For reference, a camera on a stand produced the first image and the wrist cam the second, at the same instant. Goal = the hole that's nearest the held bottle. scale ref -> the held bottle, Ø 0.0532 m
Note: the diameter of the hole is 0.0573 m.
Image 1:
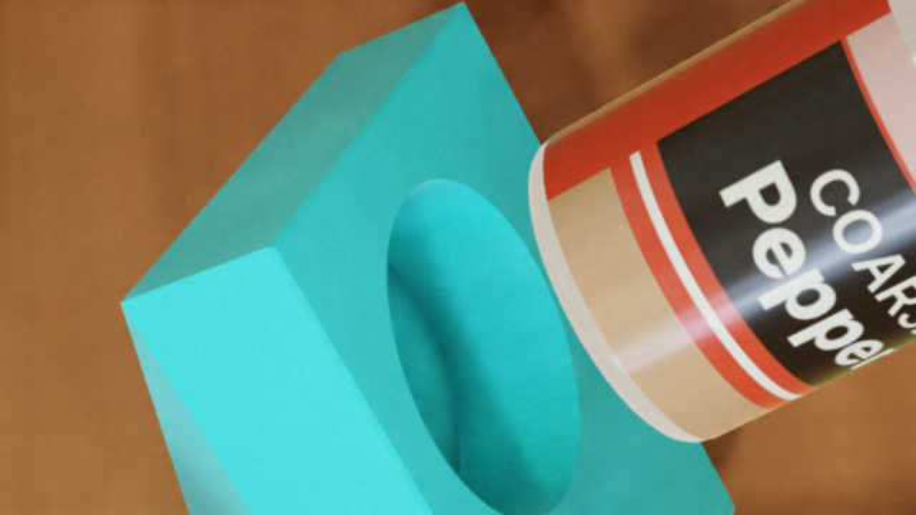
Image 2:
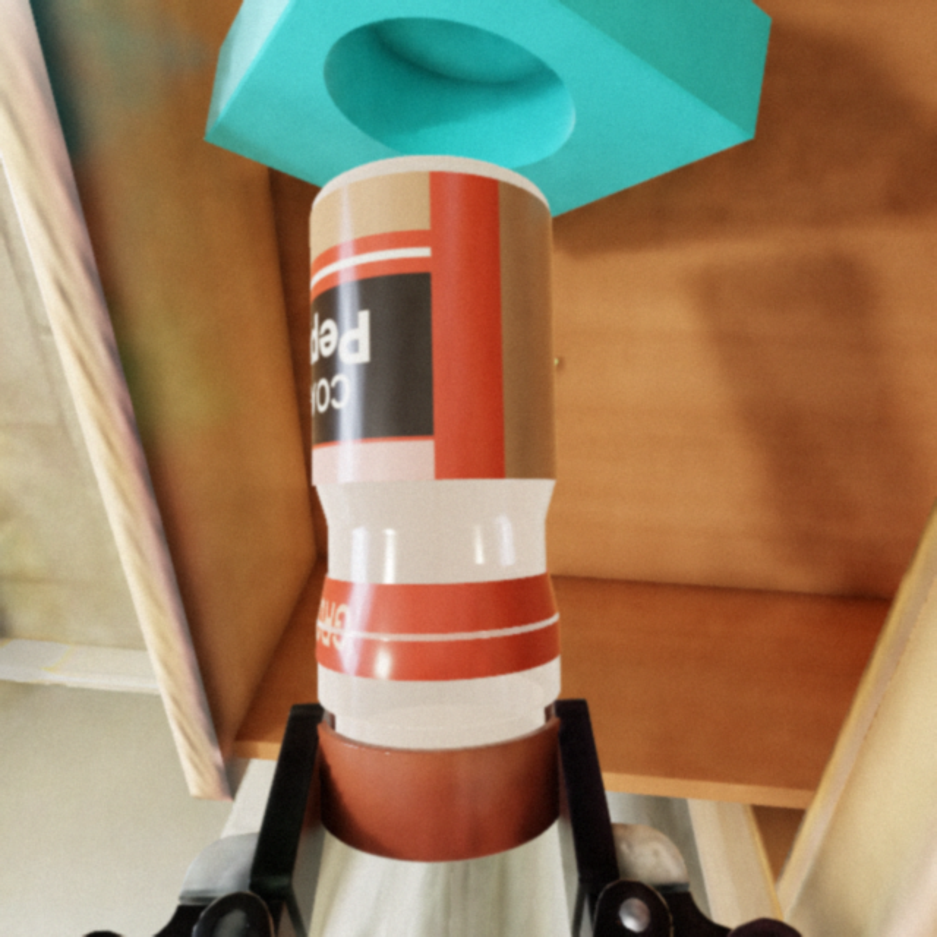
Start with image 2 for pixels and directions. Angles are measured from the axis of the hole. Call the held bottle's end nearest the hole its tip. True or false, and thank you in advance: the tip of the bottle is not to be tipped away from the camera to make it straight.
True

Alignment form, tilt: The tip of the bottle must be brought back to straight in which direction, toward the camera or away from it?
The tip must be brought back 1.7° toward the camera.

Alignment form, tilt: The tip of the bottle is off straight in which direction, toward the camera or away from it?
The tip is off straight by 1.7° away from the camera.

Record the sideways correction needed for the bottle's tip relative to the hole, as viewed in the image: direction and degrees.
Right, 10.2°

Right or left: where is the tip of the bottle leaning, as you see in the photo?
left

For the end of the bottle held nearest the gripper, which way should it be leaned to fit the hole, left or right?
left

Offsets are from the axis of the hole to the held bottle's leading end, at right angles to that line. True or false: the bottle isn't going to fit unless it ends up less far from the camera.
False
